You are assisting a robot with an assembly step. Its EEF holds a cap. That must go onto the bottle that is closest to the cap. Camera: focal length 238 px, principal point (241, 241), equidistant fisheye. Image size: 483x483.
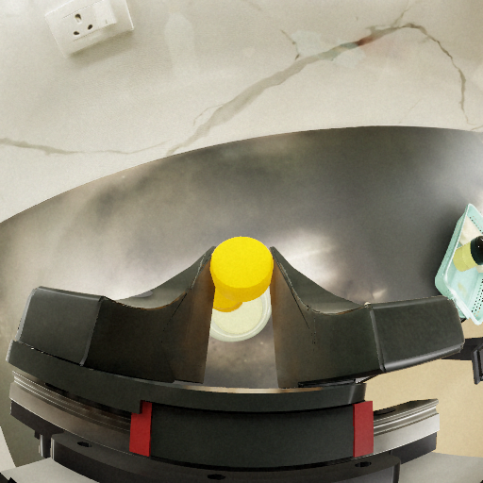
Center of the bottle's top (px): (224, 289)
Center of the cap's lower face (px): (242, 275)
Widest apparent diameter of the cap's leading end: 58 px
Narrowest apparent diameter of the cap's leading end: 52 px
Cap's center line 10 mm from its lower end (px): (241, 266)
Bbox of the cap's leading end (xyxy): [212, 250, 271, 302]
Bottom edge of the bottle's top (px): (223, 308)
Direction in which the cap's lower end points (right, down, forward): [0.02, 0.57, 0.82]
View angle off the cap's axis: 27°
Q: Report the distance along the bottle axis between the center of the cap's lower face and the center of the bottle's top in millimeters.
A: Hard to tell when looking along the axis: about 18 to 36 mm. A look from the side would help.
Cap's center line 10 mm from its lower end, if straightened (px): (241, 271)
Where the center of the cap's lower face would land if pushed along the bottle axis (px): (242, 284)
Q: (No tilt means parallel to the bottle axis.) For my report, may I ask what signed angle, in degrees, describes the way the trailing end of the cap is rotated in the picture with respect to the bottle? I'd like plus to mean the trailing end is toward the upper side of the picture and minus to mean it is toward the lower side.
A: +14°
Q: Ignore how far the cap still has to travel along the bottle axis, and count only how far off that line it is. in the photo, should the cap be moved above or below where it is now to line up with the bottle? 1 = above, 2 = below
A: 2
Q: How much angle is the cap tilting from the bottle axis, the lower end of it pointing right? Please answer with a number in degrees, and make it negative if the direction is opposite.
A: 0
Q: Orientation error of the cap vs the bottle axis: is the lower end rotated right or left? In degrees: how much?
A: 0°
